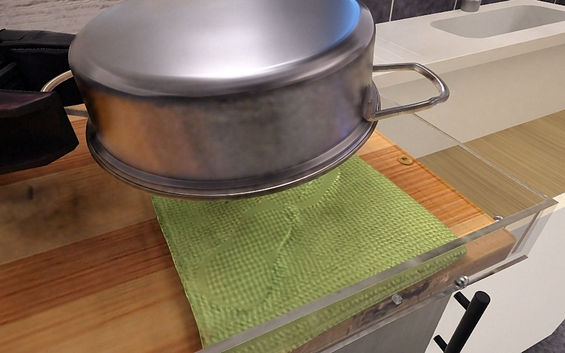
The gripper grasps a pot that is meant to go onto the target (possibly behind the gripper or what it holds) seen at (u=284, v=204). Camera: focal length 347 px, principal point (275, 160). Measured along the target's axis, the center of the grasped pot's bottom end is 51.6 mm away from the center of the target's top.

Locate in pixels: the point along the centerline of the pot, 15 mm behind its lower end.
(228, 59)

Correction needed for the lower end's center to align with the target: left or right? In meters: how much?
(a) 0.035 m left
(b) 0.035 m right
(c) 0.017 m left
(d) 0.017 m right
d

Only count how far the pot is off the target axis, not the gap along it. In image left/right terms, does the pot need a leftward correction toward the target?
No

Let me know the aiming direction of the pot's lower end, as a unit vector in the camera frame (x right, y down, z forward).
[0.05, 0.74, 0.67]

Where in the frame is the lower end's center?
(234, 99)

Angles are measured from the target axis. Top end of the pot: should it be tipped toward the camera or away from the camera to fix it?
away

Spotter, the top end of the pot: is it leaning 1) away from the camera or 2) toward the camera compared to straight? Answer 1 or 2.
2

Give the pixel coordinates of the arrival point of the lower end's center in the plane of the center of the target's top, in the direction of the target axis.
(247, 205)

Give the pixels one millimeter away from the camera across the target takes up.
1.6

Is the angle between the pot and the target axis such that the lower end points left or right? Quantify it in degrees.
1.4° right
